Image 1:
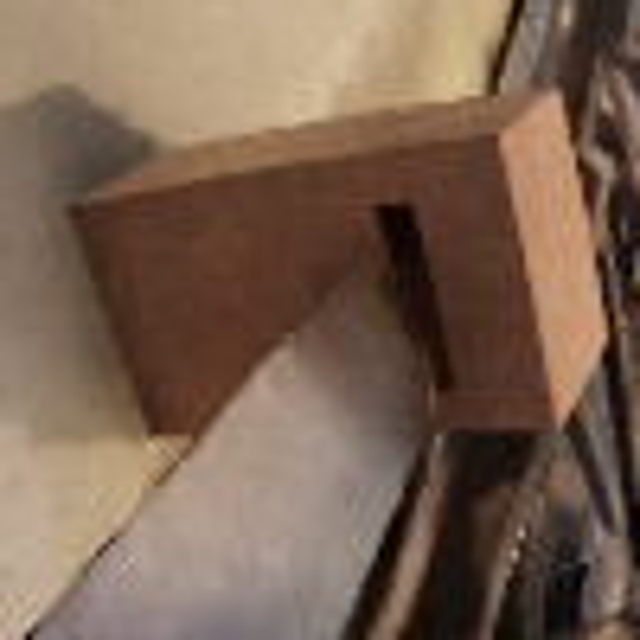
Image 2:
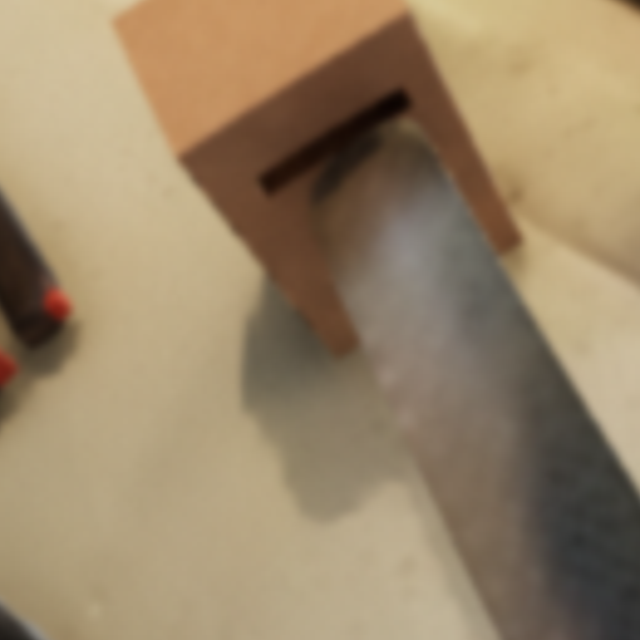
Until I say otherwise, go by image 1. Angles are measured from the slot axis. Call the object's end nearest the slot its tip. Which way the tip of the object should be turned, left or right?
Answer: It should be turned to the right.
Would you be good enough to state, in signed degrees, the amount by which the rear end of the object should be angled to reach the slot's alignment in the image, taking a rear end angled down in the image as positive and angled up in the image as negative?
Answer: +6°
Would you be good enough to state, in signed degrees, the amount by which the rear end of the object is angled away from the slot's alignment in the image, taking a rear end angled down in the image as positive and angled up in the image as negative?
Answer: -6°
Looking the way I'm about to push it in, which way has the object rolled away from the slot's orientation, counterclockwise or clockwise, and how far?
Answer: Counterclockwise, 13°.
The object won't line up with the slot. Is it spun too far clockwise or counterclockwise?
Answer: It's spun 13° too far counterclockwise.
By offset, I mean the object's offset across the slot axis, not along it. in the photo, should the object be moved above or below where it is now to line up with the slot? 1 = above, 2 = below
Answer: 1
